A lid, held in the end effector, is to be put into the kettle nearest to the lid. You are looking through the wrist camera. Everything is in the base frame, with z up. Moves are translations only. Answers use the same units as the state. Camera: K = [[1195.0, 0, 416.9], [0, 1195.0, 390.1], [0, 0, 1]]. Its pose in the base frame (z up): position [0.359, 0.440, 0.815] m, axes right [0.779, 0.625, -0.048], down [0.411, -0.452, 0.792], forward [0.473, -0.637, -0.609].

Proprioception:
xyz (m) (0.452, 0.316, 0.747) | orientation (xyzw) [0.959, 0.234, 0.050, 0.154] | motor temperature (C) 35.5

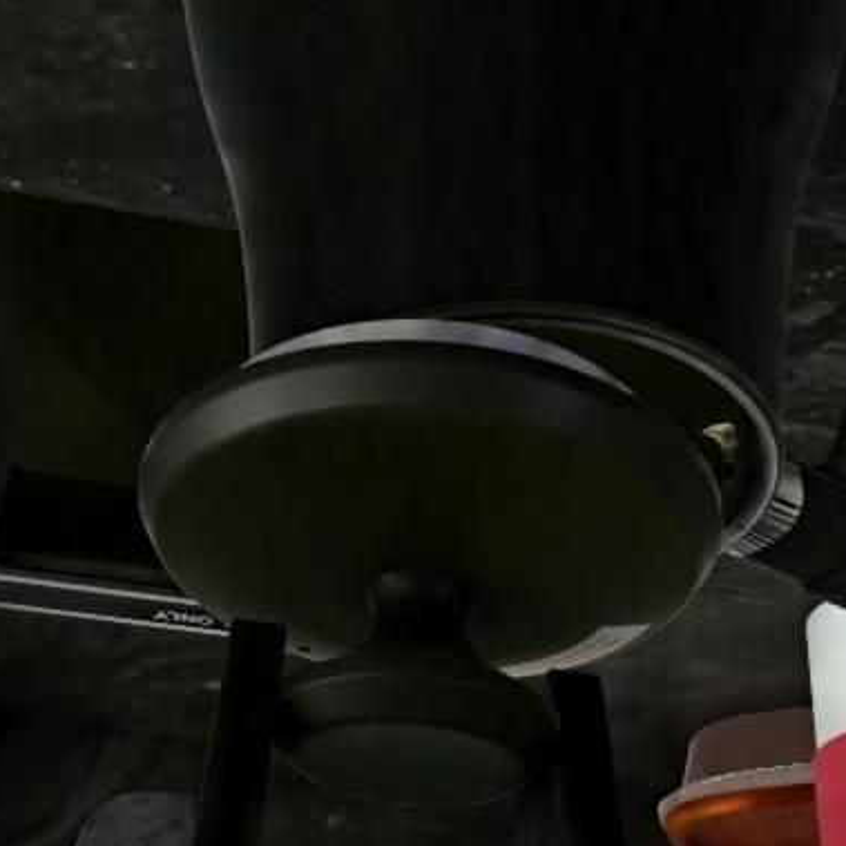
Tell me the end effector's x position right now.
0.452
